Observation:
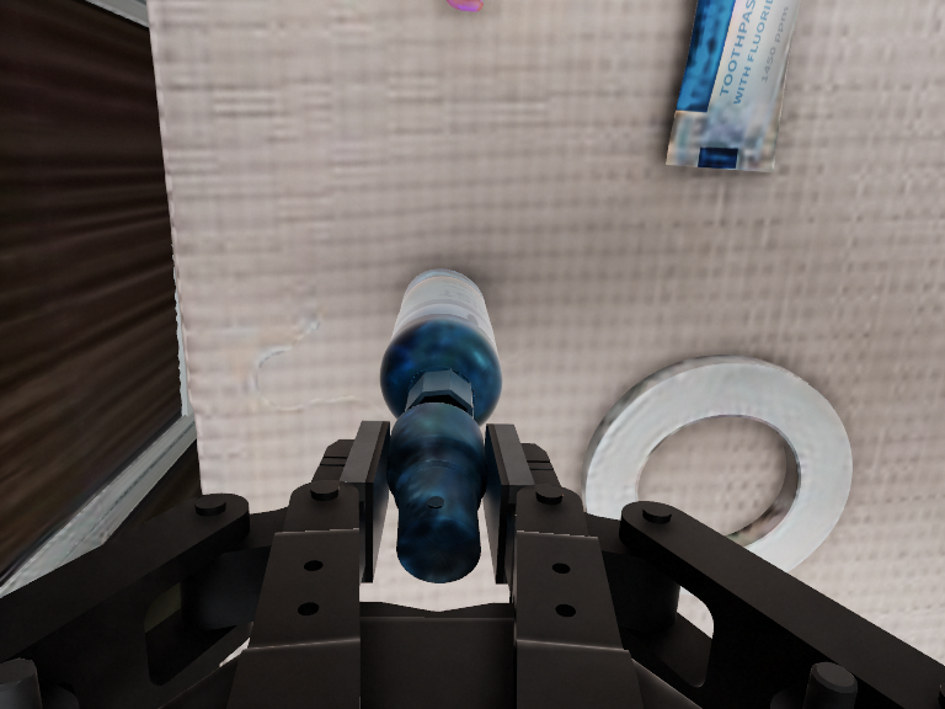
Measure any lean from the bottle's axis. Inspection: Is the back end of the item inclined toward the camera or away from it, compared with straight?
The back end is inclined 7.5° away from the camera.
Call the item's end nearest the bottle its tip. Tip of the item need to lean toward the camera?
No
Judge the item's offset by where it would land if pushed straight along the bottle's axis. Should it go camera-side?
Yes.
